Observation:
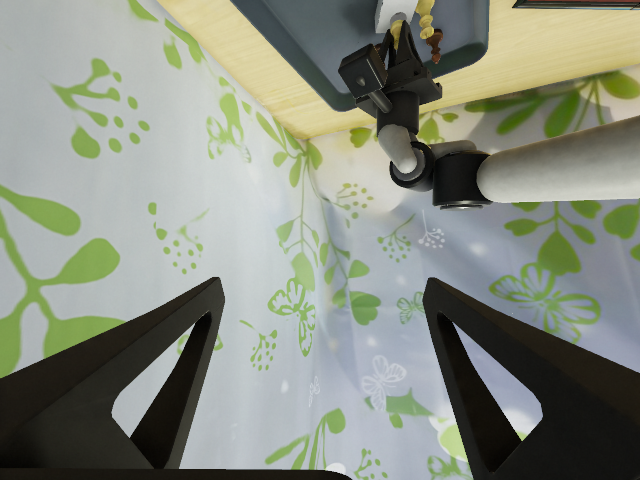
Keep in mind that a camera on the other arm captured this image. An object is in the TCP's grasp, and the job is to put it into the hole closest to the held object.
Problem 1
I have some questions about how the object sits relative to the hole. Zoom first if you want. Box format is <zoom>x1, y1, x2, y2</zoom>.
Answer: <zoom>340, 0, 440, 100</zoom>
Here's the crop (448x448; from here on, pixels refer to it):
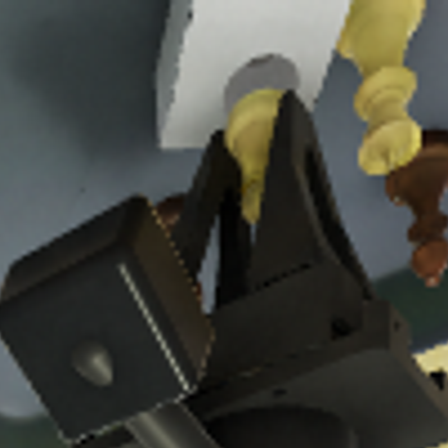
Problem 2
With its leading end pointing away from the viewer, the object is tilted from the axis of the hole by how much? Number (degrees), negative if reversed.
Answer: -2
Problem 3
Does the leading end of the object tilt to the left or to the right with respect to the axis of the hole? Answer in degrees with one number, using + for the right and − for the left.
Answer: 5
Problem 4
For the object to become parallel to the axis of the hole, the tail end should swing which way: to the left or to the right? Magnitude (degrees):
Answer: 5° right
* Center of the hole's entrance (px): (260, 90)
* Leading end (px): (261, 118)
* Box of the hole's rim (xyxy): [222, 54, 299, 124]
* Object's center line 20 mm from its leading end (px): (259, 179)
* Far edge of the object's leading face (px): (263, 146)
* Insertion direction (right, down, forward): [-0.02, -0.99, 0.13]
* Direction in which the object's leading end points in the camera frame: [0.05, -1.00, 0.06]
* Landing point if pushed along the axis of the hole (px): (259, 89)
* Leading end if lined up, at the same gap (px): (262, 118)
